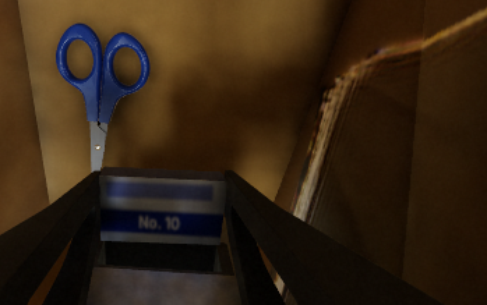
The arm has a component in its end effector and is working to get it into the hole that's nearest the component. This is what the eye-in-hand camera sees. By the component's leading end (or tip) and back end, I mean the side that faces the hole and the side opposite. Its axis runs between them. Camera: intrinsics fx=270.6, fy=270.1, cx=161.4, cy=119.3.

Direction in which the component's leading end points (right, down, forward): [-0.05, 0.99, 0.11]

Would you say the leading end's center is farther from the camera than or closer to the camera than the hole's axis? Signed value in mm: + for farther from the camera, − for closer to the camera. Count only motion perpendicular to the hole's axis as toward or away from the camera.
2

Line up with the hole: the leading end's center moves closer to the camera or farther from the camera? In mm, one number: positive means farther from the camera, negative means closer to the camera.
-2
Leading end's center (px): (160, 235)

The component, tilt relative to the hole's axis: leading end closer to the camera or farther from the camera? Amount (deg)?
Closer, 14°

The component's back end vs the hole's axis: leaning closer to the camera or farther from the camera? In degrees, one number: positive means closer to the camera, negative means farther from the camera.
-14
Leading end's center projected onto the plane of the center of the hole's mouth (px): (159, 250)
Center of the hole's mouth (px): (159, 254)

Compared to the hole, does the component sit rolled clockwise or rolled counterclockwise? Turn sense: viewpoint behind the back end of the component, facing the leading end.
Counterclockwise

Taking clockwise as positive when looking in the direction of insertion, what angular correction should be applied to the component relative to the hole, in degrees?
2°

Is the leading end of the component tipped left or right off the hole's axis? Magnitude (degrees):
0°
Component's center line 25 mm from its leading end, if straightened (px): (162, 185)
